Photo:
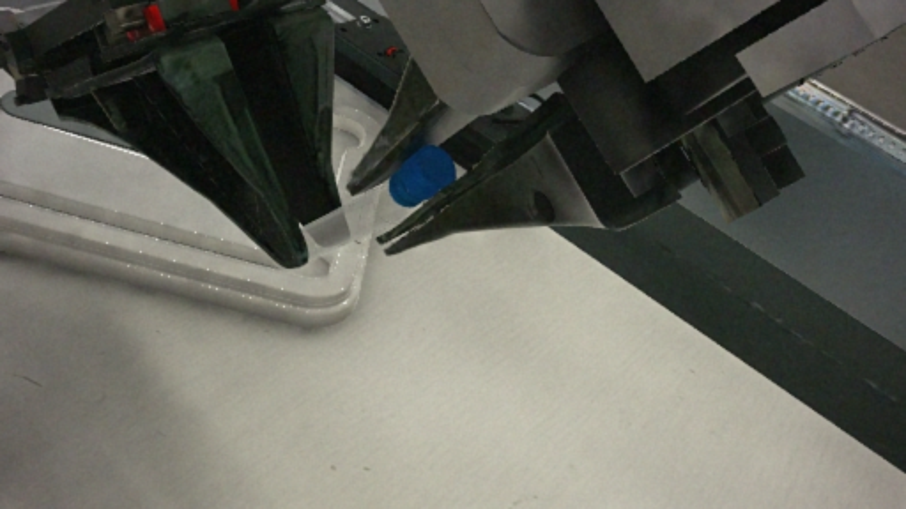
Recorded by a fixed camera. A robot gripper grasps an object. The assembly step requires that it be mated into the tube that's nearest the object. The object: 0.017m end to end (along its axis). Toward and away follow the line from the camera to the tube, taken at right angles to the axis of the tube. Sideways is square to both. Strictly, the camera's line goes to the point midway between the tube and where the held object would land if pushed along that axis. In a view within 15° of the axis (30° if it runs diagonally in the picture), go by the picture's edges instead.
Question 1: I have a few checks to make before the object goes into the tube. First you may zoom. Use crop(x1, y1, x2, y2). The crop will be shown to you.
crop(280, 120, 460, 300)
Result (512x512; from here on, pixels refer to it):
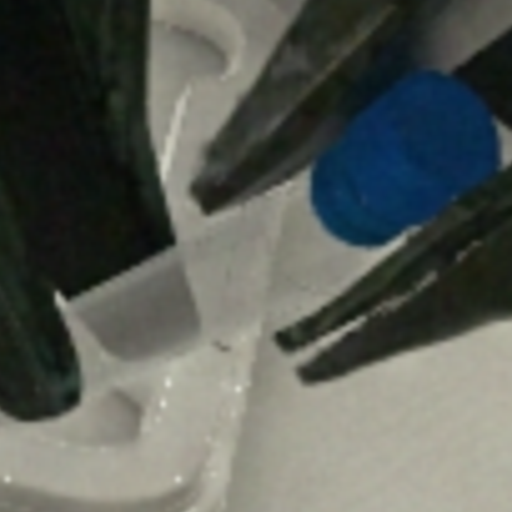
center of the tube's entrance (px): (316, 236)
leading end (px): (349, 202)
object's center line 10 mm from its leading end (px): (406, 161)
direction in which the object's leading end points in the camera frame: [-0.59, 0.35, 0.73]
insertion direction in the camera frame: [-0.58, 0.21, 0.79]
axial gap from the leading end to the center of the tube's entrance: 15 mm
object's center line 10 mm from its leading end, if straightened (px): (405, 175)
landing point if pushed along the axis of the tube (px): (268, 242)
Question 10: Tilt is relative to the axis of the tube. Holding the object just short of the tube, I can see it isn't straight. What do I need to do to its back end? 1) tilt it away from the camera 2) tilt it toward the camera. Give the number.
2
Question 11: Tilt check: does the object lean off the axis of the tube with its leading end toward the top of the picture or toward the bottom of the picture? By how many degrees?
7° down
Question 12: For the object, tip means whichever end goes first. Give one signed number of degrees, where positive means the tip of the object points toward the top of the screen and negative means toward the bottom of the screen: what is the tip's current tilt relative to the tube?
-7
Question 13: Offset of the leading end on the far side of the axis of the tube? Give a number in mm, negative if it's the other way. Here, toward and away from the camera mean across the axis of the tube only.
-6
